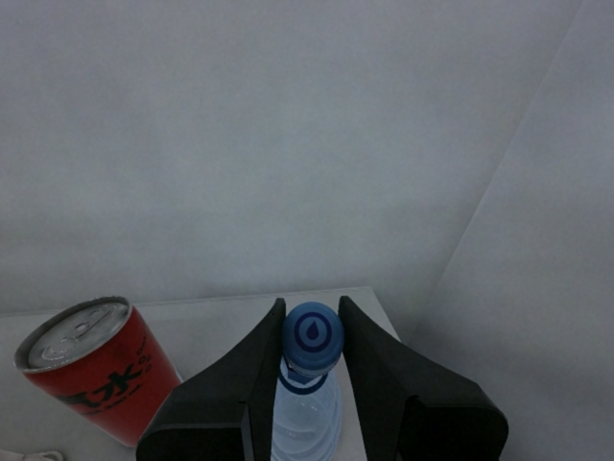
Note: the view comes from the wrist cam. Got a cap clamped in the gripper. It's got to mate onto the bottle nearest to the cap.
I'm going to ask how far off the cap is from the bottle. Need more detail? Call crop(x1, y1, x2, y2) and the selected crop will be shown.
crop(230, 300, 350, 420)
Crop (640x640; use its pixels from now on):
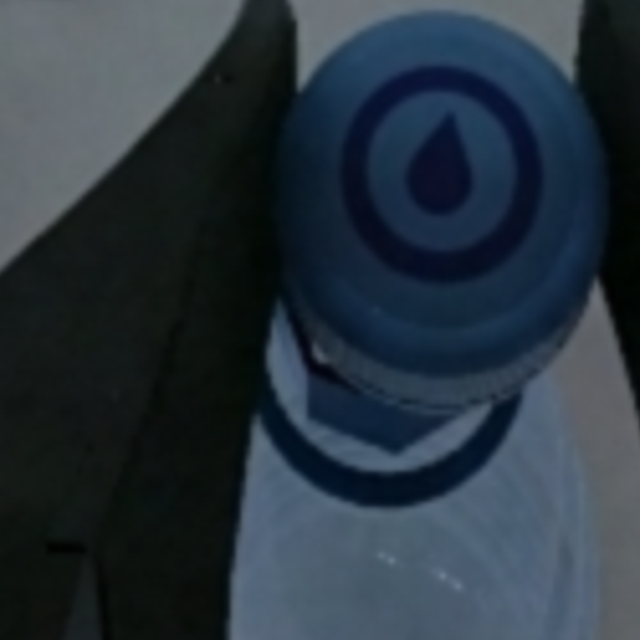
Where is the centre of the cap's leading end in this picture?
(436, 215)
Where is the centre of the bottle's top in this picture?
(389, 272)
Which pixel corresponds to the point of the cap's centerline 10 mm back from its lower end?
(440, 179)
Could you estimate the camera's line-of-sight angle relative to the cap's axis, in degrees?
17°
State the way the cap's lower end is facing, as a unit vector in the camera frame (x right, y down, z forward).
[-0.01, 0.73, 0.68]
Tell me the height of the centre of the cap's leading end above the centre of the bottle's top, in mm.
16.2 mm
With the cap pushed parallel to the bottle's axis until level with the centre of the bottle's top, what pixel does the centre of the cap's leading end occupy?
(430, 303)
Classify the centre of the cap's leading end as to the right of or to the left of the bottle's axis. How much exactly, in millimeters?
Right, 4.6 mm
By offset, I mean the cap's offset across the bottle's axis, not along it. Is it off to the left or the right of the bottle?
right
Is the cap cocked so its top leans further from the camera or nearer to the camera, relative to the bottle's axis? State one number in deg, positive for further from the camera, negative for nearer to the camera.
-13
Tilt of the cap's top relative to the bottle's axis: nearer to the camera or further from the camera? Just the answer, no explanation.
Nearer
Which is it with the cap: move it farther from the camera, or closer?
Move it farther from the camera, 2.9 mm.
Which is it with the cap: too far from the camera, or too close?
Too close to the camera, 2.9 mm.
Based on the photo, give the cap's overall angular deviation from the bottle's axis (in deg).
13°
